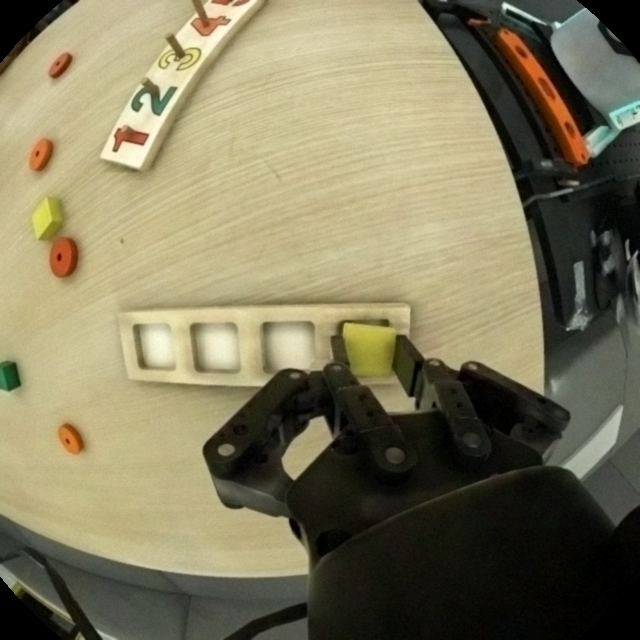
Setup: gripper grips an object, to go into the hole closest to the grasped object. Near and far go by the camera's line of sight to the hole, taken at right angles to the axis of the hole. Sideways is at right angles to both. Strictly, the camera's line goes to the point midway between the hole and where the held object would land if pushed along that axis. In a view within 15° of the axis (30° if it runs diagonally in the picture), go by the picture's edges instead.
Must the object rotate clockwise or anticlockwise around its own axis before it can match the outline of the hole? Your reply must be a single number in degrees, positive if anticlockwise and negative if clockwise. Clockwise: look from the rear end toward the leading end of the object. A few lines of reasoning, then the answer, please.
Across its leading end, its midline runs from [340, 345] to [389, 349]
Matched to the hole, that would run from [340, 348] to [389, 346]
So it's rolled about 8° clockwise
So: 8
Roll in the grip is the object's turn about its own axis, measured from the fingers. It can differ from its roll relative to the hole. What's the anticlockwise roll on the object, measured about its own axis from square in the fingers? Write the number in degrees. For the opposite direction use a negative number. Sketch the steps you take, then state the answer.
Across its leading end, its midline runs from [340, 345] to [389, 349]
Square in the fingers, that would run from [340, 348] to [389, 346]
So it's rolled about 7° clockwise
So: -7
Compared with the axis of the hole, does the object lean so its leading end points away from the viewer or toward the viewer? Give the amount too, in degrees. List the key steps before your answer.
If it were straight, the object would be seen about 18° from end-on
It's seen about 22° from end-on
Its rear end leans 22 - 18 = 4° away from the viewer, so its leading end points toward the viewer
So: toward, 4°
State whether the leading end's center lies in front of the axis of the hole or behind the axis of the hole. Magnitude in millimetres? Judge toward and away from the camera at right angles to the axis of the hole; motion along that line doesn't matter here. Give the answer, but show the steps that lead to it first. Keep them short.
Leading end at [365, 347], hole at [365, 346]
Gap along the axis ≈ 8.6 mm
Pushed straight in, it lands at [363, 344]
Its miss has a component of 3.4 px toward the viewer
Scale that way ≈ 1.45 px/mm
Offset = 3.4 / 1.45 = 2.3 mm
So: in front, 2.3 mm
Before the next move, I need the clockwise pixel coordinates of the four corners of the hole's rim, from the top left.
[338, 320], [392, 319], [390, 371], [338, 373]
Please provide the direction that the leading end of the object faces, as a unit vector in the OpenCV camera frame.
[-0.05, -0.22, 0.97]
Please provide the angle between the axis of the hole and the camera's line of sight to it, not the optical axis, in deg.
18°
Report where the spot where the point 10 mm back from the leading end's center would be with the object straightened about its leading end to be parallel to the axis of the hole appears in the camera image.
[368, 352]
